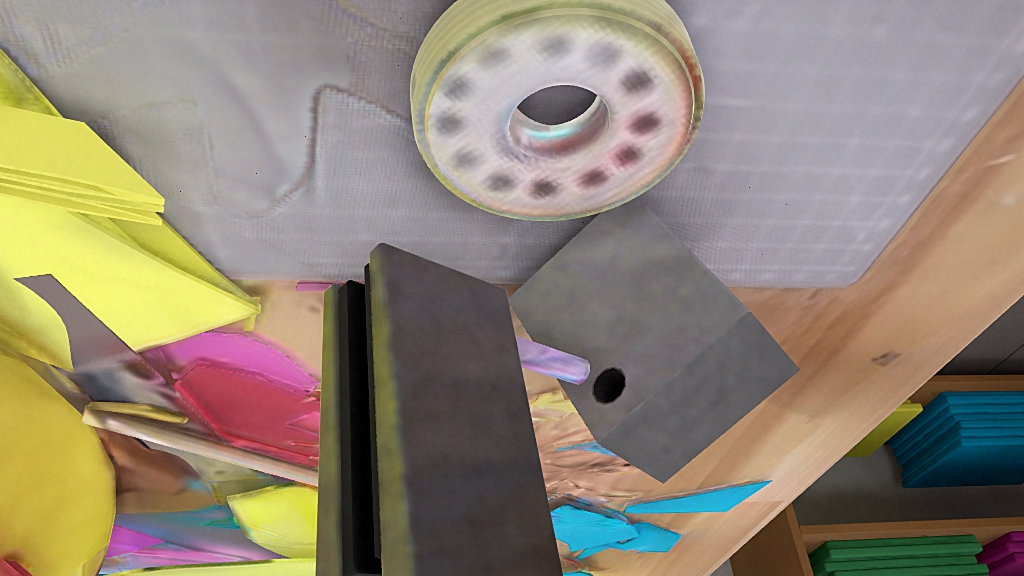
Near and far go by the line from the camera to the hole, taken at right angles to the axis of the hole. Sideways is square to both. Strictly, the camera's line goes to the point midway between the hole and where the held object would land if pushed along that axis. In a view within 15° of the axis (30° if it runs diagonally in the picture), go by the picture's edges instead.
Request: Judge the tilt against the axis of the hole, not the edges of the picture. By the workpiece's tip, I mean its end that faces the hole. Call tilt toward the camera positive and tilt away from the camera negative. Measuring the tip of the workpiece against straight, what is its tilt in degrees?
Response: +5.0°

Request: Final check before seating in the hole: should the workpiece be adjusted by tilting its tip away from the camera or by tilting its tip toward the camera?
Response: It should be adjusted by tilting its tip 5.0° away from the camera.

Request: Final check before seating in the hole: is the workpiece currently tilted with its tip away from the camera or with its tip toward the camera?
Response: It is tilted with its tip 5.0° toward the camera.

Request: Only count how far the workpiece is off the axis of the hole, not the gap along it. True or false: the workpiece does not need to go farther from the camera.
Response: True

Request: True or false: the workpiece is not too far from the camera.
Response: False

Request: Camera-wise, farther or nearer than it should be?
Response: Farther

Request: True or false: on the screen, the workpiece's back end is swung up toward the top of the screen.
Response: False

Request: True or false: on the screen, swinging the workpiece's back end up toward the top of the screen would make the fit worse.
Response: False

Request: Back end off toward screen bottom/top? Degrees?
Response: Toward screen bottom, 12.3°
